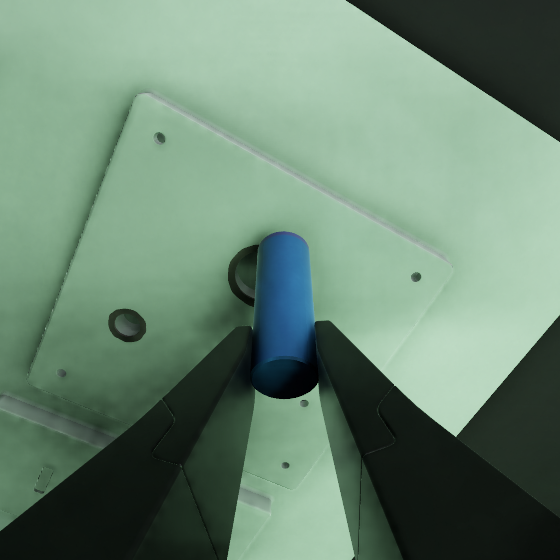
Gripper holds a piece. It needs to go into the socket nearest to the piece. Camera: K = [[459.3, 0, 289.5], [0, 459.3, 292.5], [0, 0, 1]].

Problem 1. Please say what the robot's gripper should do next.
Swing the piece's rear end 19.1° nearer to the camera, pivoting on its leading end. Move the piece 7 mm to the left and 10 mm further from the camera. Then guide it straight in.
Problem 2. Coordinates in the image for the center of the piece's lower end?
(283, 251)
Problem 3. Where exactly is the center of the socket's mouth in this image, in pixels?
(261, 276)
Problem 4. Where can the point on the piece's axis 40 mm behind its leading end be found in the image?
(284, 349)
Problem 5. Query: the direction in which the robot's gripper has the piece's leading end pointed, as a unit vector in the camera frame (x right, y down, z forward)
[-0.02, -0.67, 0.74]
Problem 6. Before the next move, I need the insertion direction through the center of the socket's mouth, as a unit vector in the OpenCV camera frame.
[-0.02, -0.39, 0.92]
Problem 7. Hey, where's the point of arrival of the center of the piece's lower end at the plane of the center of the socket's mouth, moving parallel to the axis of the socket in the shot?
(283, 248)
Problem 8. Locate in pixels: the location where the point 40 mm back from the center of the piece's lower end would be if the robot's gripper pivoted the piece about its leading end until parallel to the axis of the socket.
(284, 304)
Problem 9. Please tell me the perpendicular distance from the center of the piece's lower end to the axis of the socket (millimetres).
12 mm
